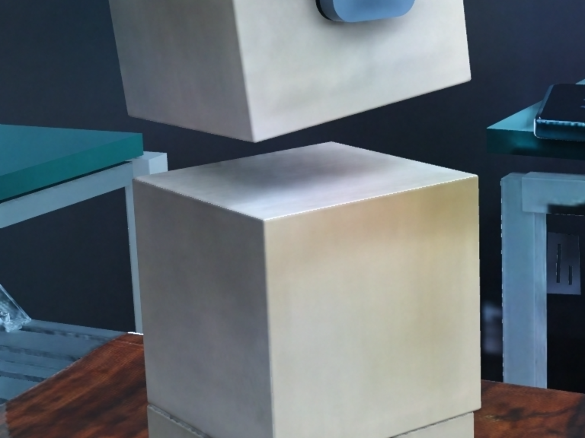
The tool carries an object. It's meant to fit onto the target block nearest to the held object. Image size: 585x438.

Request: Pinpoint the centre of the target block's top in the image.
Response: (301,176)

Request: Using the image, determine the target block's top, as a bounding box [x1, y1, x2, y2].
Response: [129, 140, 481, 220]

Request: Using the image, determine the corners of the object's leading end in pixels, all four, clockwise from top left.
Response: (127,116), (328,63), (472,80), (254,143)

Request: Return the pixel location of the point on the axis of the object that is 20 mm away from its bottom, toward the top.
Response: (283,16)

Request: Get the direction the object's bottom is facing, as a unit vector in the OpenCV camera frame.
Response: [0.14, 0.95, 0.27]

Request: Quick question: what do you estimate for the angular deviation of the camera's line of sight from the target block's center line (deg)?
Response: 77°

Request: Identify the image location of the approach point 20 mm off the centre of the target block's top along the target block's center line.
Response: (297,93)

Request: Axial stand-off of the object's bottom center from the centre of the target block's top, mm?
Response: 18.0 mm

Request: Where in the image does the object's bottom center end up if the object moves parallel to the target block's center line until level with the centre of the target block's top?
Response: (298,172)

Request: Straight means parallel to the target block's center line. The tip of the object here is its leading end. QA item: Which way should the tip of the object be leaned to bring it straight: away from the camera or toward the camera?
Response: The tip should be leaned 2° toward the camera.

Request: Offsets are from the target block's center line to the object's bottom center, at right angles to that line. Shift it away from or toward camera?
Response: Toward

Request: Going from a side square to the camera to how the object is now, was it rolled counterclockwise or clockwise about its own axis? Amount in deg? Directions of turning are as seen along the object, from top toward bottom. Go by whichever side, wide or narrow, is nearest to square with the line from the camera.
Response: Counterclockwise, 32°

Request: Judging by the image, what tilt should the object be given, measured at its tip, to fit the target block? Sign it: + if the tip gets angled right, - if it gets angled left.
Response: -6°

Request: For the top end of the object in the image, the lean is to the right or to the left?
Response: left

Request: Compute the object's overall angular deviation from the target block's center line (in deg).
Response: 6°
